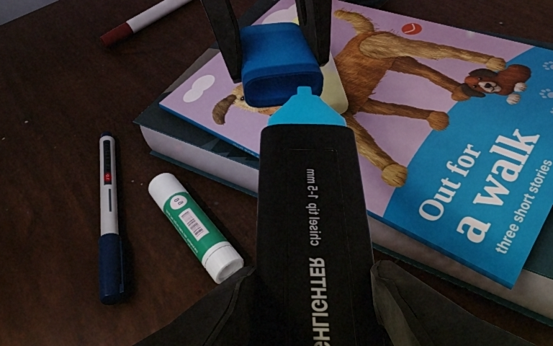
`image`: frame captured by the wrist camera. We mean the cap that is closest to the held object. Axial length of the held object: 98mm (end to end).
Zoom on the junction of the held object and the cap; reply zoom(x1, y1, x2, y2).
zoom(190, 0, 410, 220)
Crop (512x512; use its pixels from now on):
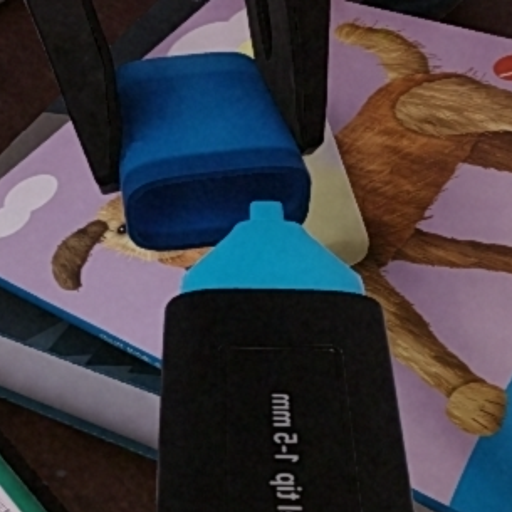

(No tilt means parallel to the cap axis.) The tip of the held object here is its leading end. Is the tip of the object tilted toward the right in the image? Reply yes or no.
yes

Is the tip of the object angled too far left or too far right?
Too far right

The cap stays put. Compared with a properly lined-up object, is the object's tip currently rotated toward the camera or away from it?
The tip is rotated 4° away from the camera.

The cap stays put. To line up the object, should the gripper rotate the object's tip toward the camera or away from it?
Rotate the tip 4° toward the camera.

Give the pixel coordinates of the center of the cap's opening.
[219, 209]

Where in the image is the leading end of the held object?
[265, 204]

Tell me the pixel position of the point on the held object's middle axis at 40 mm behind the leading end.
[277, 418]

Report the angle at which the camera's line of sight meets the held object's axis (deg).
37°

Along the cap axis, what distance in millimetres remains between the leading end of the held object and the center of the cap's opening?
1.2 mm

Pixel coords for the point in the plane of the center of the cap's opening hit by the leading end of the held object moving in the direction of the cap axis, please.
[264, 199]
